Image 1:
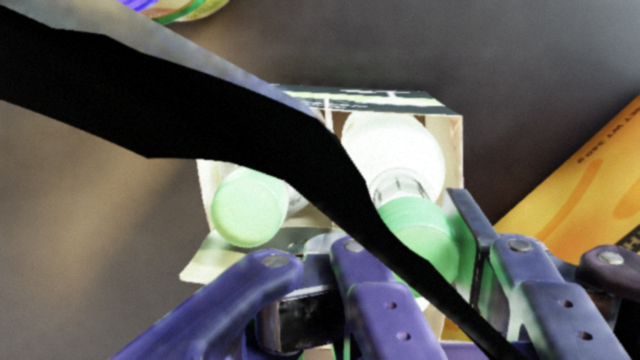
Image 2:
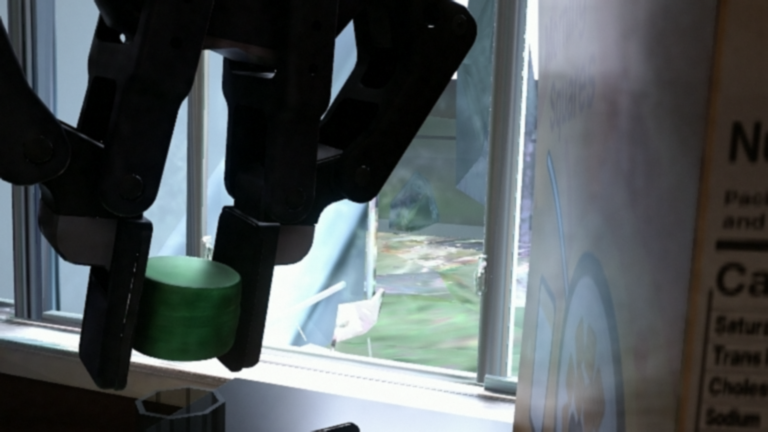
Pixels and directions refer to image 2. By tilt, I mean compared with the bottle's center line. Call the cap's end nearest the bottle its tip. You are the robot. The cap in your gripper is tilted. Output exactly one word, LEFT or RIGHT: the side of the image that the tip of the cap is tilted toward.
LEFT
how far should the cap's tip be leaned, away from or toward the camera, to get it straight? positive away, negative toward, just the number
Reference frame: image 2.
-8°
